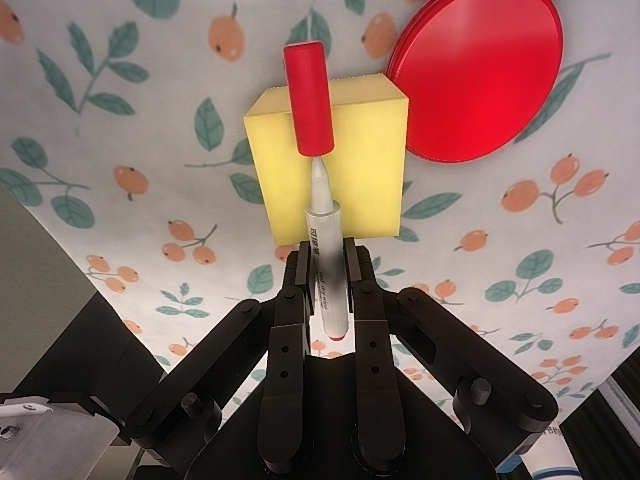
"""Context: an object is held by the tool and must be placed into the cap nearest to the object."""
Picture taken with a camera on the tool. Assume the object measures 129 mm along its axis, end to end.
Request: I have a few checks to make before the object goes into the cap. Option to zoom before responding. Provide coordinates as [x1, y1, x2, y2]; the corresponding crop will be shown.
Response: [260, 120, 360, 220]
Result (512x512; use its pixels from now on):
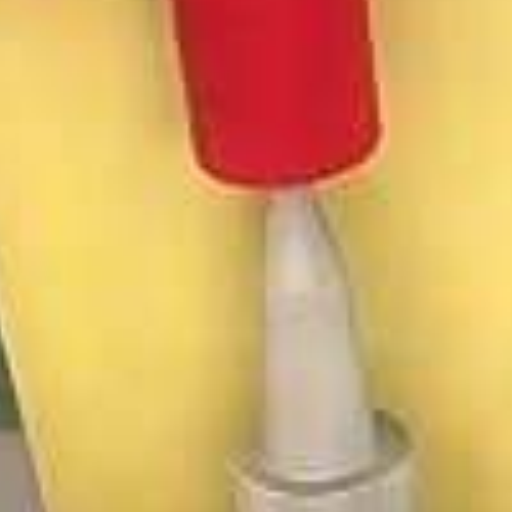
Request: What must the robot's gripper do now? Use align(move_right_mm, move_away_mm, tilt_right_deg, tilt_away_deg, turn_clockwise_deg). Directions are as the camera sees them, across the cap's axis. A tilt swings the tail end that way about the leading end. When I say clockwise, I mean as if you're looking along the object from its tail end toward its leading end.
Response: align(0.1, -1.7, 1, 1, 0)
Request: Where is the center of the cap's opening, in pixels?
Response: (289, 155)
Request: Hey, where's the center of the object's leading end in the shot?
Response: (291, 183)
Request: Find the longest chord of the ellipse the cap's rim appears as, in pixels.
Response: 158 px
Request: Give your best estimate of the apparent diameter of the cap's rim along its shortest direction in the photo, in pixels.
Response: 57 px
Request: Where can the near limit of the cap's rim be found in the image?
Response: (293, 186)
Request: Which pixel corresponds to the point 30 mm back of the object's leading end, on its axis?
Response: (325, 483)
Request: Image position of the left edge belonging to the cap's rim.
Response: (210, 166)
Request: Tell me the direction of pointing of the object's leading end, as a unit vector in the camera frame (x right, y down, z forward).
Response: [-0.10, -0.79, -0.60]
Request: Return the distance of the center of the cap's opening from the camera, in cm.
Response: 12.8 cm
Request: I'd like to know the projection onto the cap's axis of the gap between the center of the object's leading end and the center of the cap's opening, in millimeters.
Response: 3.0 mm
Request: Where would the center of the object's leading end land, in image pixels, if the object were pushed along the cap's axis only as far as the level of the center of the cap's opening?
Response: (287, 149)
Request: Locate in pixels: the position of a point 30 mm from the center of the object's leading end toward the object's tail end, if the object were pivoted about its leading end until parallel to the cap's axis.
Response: (330, 481)
